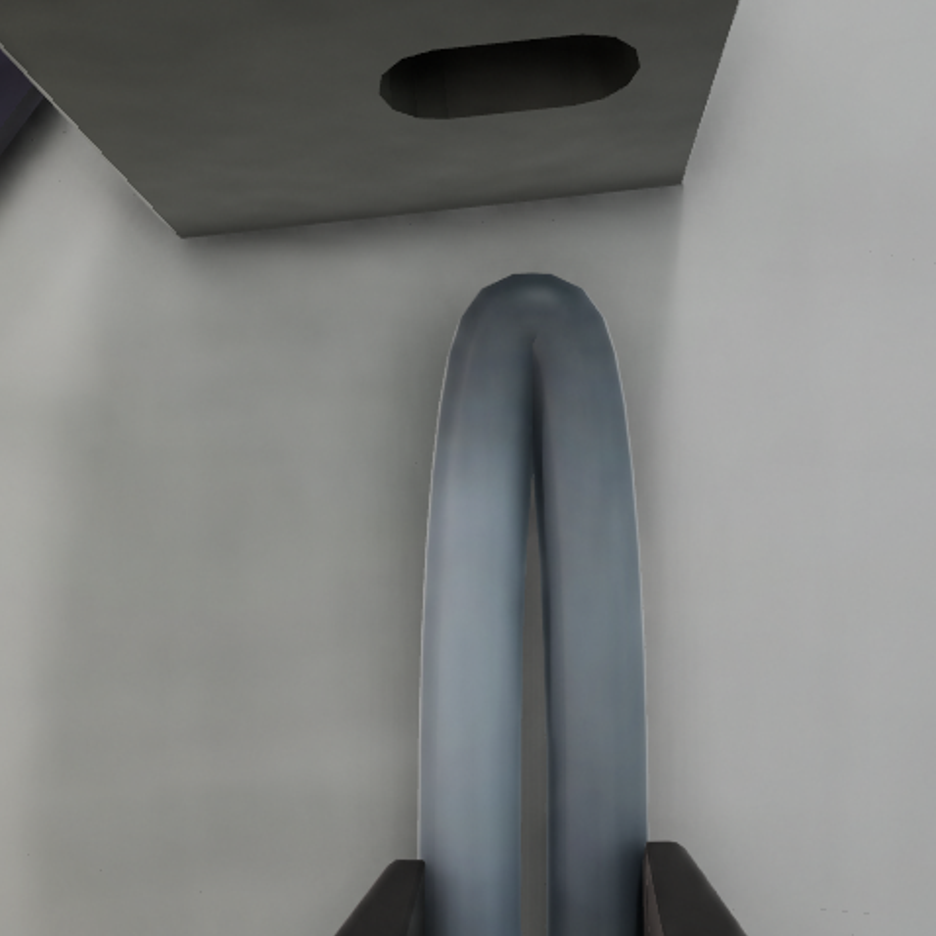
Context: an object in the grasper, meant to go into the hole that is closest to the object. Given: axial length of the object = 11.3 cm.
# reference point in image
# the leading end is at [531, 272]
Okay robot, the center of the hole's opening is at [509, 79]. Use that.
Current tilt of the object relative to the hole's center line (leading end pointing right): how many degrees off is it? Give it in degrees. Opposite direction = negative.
6
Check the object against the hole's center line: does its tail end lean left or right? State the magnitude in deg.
left, 6°
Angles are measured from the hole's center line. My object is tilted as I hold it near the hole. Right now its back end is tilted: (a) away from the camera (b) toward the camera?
a
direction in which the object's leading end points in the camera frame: [0.00, -1.00, 0.09]
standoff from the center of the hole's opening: 19 mm
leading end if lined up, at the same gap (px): [532, 270]
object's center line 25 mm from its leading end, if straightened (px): [563, 546]
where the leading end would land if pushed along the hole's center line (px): [509, 81]
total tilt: 7°
